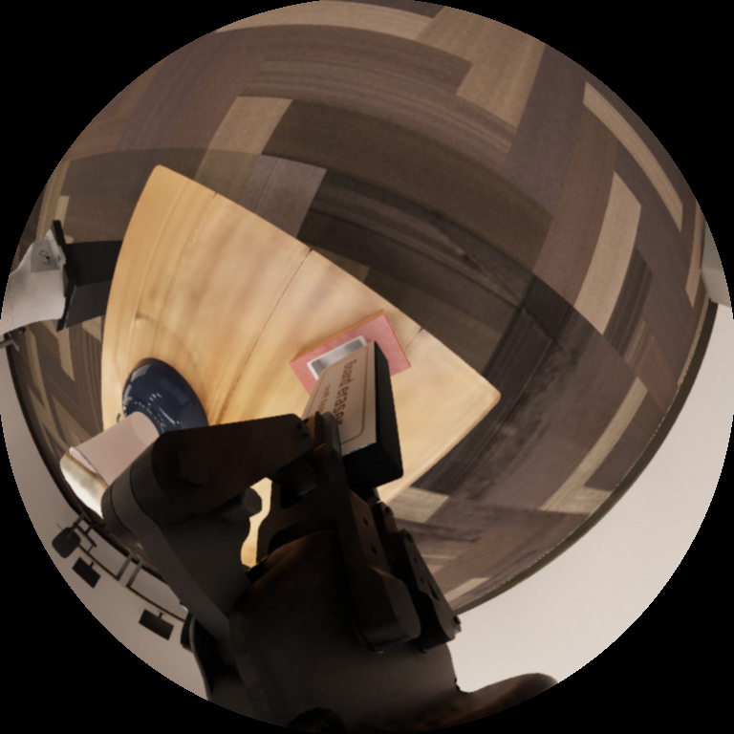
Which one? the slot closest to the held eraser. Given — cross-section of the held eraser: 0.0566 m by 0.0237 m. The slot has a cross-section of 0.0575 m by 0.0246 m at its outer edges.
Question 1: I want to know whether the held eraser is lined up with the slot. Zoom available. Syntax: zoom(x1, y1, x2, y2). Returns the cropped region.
zoom(290, 320, 460, 490)
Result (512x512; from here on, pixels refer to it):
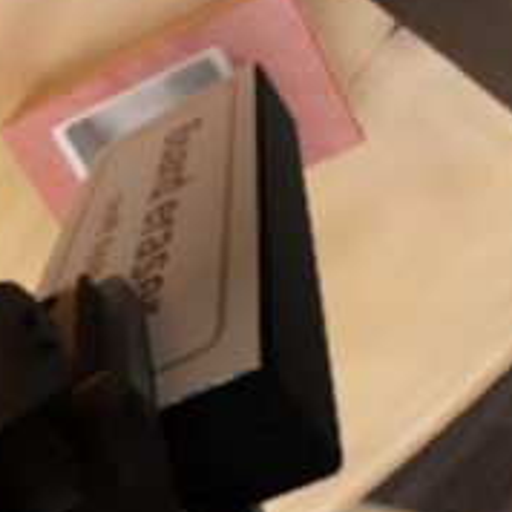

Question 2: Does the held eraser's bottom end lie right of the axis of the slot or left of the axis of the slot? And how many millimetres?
right, 14.4 mm

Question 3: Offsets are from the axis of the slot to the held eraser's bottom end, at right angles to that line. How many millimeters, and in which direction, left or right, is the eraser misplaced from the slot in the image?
14.4 mm, right

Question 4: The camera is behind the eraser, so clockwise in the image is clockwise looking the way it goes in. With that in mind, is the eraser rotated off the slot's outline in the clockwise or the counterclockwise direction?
It's rotated off in the counterclockwise direction.

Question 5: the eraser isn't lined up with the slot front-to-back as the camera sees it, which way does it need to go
back, away from the camera

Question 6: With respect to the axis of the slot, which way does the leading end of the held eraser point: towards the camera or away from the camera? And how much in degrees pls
towards, 1 degree

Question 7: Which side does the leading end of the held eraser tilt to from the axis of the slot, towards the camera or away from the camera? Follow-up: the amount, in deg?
towards, 1 degree

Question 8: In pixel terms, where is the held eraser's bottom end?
(194, 136)

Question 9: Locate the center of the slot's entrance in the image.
(151, 123)

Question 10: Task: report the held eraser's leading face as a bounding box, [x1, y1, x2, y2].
[95, 57, 297, 209]

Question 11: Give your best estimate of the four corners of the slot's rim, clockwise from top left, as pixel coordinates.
(62, 129), (209, 54), (243, 117), (98, 187)

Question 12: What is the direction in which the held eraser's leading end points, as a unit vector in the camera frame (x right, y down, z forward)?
[0.02, -0.38, 0.92]

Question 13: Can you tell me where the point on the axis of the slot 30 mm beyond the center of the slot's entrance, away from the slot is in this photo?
(139, 157)

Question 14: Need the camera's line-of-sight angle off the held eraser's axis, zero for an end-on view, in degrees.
23 degrees

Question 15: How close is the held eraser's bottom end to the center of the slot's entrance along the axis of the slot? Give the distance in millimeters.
Hard to tell at this size: probably 12 to 39 mm. A closer look would settle it.

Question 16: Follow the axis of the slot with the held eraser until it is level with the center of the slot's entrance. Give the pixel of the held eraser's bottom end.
(201, 103)

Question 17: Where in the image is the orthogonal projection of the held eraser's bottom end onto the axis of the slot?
(138, 158)
